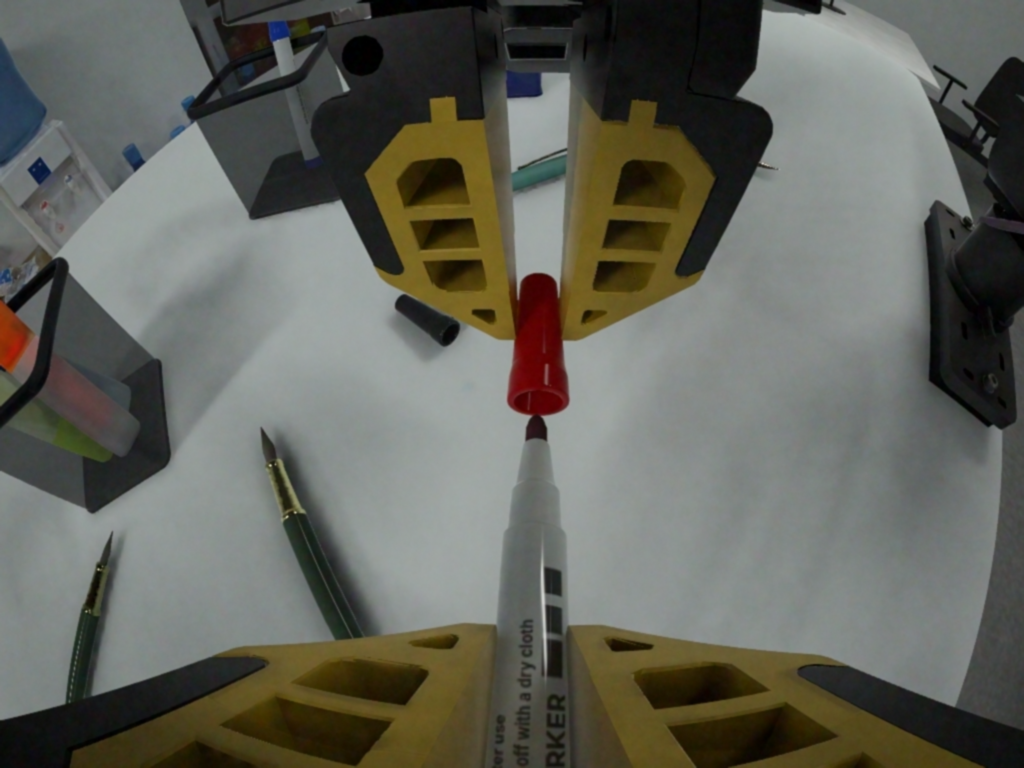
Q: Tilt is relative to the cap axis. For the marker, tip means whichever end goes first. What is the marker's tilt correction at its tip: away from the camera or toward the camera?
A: The tip needs 16° toward the camera.
